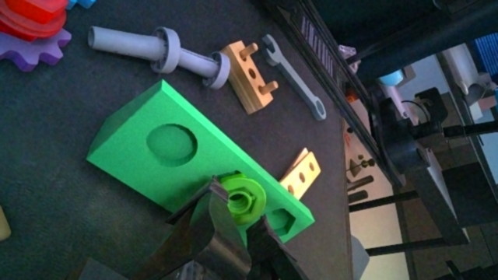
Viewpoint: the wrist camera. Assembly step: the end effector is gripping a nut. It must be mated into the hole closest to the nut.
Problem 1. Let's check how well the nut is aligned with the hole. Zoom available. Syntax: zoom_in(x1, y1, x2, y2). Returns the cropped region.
zoom_in(190, 130, 300, 240)
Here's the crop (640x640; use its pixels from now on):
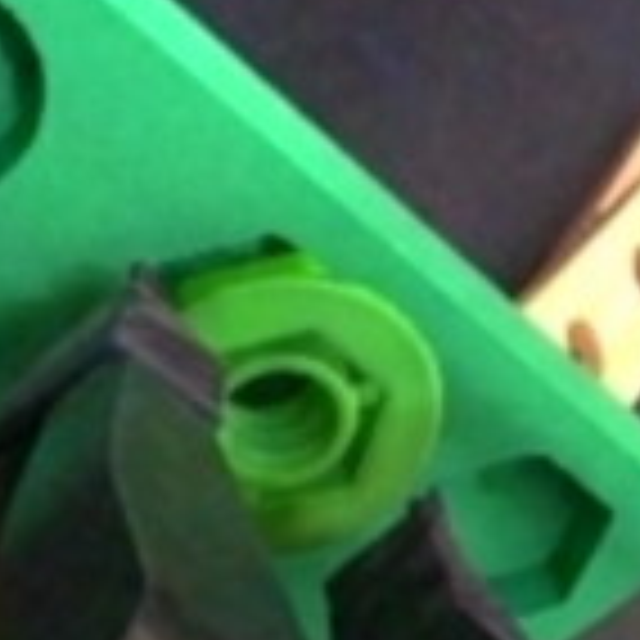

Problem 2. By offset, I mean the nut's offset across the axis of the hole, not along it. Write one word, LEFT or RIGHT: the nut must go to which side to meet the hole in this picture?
LEFT

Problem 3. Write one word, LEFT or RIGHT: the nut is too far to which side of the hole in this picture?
RIGHT

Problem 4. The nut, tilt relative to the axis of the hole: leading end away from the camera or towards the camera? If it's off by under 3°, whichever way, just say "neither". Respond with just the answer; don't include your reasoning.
Away

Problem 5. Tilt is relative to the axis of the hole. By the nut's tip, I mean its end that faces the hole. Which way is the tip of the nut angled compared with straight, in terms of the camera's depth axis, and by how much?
Away from the camera, 8°

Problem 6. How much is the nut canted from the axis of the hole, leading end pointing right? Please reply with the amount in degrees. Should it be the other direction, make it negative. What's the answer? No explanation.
0

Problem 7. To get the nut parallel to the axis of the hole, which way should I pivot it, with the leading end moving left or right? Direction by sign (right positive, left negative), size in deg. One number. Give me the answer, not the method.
0
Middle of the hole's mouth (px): (229, 350)
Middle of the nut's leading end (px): (262, 357)
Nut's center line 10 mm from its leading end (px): (274, 411)
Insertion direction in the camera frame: [-0.19, -0.52, 0.83]
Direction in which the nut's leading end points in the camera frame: [-0.17, -0.40, 0.90]
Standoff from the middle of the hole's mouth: 0.0021 m
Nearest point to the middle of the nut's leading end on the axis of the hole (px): (231, 363)
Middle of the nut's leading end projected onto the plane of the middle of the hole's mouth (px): (259, 345)
